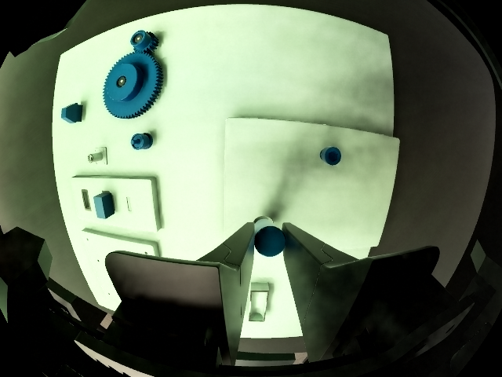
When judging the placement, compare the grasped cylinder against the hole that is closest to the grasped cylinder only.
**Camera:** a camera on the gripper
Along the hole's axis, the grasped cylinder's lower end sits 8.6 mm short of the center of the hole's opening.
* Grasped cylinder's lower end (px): (263, 229)
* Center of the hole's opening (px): (263, 225)
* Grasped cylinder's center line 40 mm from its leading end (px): (268, 238)
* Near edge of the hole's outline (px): (261, 216)
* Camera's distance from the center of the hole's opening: 15.3 cm
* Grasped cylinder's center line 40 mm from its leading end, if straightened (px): (267, 261)
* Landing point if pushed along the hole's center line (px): (263, 224)
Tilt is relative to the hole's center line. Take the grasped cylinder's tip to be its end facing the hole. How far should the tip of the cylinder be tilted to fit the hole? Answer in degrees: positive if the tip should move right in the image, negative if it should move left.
+3°
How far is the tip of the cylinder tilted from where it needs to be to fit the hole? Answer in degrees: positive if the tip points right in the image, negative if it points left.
-3°
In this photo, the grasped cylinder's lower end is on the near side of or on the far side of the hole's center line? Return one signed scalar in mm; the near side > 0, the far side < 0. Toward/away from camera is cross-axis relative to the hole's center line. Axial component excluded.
1.1
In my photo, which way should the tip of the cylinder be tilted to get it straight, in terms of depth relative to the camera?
Toward the camera
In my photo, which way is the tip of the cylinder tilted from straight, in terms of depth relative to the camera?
Away from the camera
